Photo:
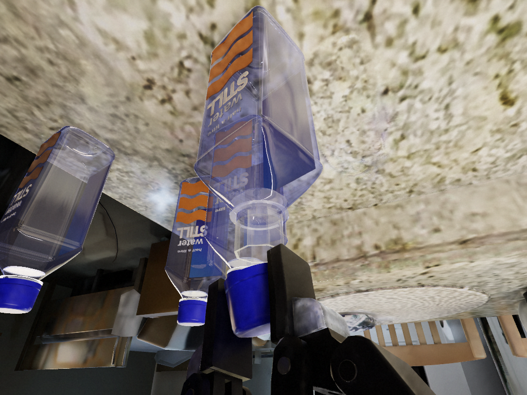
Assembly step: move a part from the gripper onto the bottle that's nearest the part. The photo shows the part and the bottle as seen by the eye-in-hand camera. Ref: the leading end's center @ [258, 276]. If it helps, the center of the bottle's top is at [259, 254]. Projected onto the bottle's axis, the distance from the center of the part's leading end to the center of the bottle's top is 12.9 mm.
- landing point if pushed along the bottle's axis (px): [258, 250]

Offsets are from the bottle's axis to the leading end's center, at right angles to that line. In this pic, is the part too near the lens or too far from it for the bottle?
Too near

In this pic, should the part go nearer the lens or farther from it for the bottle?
Farther
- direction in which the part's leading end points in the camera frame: [-0.24, -0.80, 0.55]

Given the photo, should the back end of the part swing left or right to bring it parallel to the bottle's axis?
left
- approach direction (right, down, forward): [-0.02, -0.84, 0.54]
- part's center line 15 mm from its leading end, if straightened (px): [258, 311]
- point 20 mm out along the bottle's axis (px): [260, 295]
